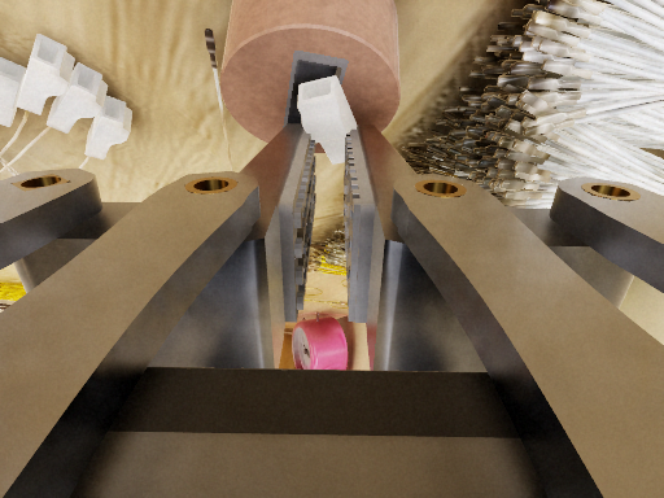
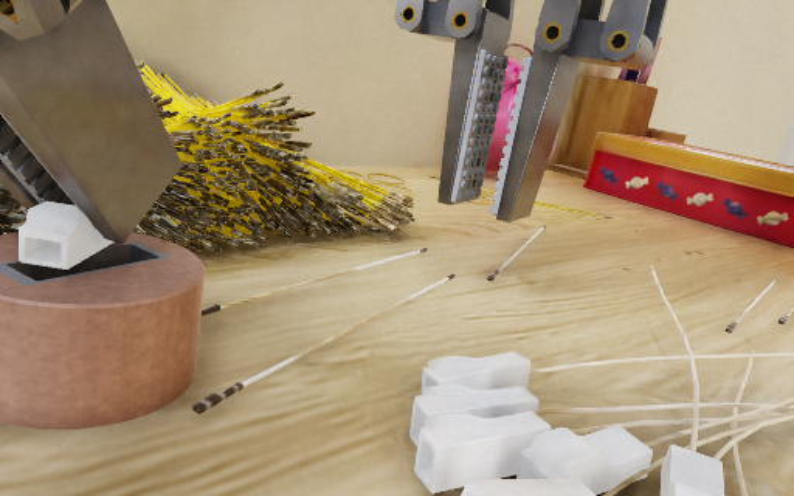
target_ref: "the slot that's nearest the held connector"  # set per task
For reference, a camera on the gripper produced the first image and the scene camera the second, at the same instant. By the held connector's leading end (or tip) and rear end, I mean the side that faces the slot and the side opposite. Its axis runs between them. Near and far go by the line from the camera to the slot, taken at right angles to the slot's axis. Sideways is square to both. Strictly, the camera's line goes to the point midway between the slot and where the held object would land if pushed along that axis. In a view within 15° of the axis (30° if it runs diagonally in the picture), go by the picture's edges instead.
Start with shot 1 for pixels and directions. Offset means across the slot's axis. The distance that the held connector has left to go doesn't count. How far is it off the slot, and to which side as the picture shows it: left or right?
6 mm to the right
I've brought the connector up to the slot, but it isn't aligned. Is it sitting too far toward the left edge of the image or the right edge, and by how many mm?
The right edge, 6 mm
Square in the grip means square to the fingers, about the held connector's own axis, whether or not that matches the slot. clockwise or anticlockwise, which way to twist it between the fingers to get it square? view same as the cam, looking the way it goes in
clockwise
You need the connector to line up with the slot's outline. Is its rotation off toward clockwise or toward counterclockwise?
It's off toward counterclockwise.
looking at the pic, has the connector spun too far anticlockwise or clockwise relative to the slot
anticlockwise
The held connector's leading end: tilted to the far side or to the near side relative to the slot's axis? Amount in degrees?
0.8° to the far side
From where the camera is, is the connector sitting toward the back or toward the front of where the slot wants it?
back
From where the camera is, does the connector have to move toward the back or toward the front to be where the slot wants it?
front
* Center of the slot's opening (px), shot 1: (310,103)
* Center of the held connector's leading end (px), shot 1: (334,114)
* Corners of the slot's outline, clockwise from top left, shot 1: (297,59), (342,67), (321,137), (285,132)
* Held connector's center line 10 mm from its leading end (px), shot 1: (333,145)
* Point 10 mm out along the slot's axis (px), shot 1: (309,135)
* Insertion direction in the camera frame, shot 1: [0.03, -0.94, 0.34]
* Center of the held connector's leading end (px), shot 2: (78,247)
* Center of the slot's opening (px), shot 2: (88,260)
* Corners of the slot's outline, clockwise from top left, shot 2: (5,264), (130,243), (160,257), (36,281)
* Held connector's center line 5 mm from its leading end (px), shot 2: (78,225)
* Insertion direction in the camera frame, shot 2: [-0.17, 0.95, 0.27]
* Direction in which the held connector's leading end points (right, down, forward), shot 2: [-0.16, 0.95, 0.28]
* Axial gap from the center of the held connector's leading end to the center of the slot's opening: 1 mm
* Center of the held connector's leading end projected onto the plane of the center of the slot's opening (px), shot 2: (78,249)
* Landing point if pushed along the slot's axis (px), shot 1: (334,112)
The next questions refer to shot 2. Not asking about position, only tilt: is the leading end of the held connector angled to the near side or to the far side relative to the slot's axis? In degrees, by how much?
0.1° to the far side
